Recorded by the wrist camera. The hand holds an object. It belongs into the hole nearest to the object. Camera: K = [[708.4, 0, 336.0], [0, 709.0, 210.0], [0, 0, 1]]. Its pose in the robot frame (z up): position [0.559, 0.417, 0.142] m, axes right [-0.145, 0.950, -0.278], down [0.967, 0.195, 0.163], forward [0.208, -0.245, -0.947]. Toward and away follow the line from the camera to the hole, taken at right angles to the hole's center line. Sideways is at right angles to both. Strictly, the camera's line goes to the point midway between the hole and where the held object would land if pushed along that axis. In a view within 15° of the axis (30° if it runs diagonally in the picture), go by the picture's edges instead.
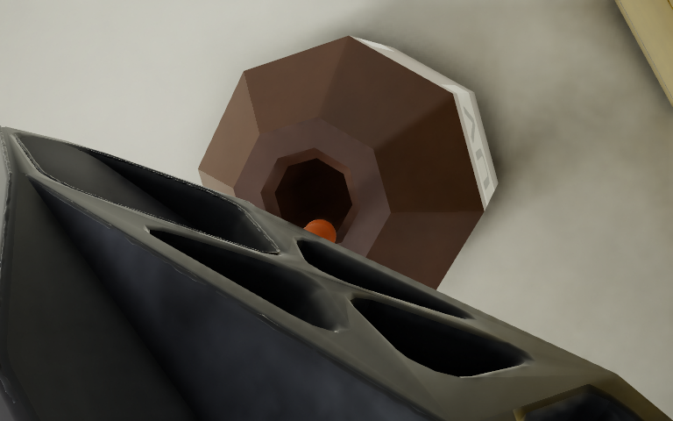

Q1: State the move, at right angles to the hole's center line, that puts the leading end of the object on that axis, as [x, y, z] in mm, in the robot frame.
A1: [-4.0, -3.0, 0.0]
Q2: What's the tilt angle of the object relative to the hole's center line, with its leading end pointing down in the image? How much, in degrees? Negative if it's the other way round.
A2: 0
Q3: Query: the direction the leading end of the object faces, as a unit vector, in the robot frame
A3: [0.00, 0.00, -1.00]
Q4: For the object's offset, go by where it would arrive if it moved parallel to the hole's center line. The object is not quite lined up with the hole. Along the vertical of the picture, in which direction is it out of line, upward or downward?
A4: Downward
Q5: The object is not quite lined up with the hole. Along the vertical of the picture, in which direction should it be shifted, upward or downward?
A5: Upward
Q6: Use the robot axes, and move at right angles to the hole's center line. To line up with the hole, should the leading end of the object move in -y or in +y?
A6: -y
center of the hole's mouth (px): [309, 200]
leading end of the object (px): [324, 232]
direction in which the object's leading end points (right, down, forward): [0.28, -0.16, 0.95]
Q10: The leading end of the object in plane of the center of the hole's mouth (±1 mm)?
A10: yes
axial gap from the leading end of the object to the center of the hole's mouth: 0.6 mm
